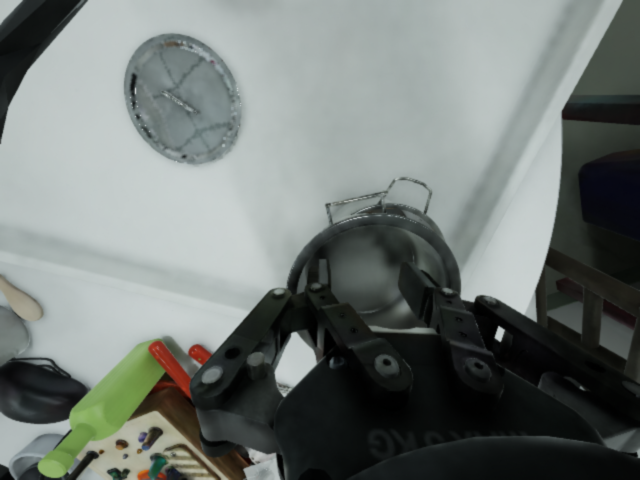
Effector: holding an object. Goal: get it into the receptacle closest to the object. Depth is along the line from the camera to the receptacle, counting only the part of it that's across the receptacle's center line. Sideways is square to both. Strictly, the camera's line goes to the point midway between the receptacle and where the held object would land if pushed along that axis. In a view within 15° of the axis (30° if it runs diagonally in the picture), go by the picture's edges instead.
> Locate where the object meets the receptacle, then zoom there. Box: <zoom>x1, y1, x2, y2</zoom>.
<zoom>280, 70, 540, 330</zoom>
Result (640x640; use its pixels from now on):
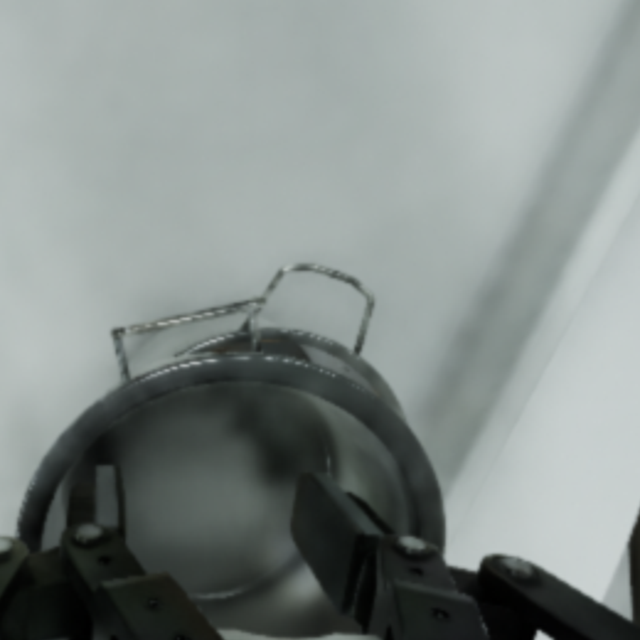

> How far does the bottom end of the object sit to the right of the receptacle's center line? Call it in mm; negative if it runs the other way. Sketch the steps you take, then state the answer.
Leading end at (198, 486), receptacle at (256, 482)
Gap along the axis ≈ 1.6 mm
Pushed straight in, it lands at (197, 484)
Its miss has a component of 54.5 px to the left
Scale that way ≈ 3.23 px/mm
Offset = 54.5 / 3.23 = 16.9 mm
Answer: -16.9

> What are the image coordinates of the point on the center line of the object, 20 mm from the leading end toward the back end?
(209, 516)

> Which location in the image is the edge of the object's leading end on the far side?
(250, 588)

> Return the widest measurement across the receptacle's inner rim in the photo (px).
290

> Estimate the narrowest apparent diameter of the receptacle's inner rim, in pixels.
257

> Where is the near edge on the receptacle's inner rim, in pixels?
(197, 356)

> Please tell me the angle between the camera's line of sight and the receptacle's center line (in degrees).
28

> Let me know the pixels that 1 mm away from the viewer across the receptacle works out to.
2.9

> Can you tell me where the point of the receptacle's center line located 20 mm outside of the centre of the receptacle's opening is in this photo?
(275, 511)

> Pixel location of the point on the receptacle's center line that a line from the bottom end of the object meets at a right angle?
(258, 484)

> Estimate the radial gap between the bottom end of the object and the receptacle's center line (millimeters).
18.6
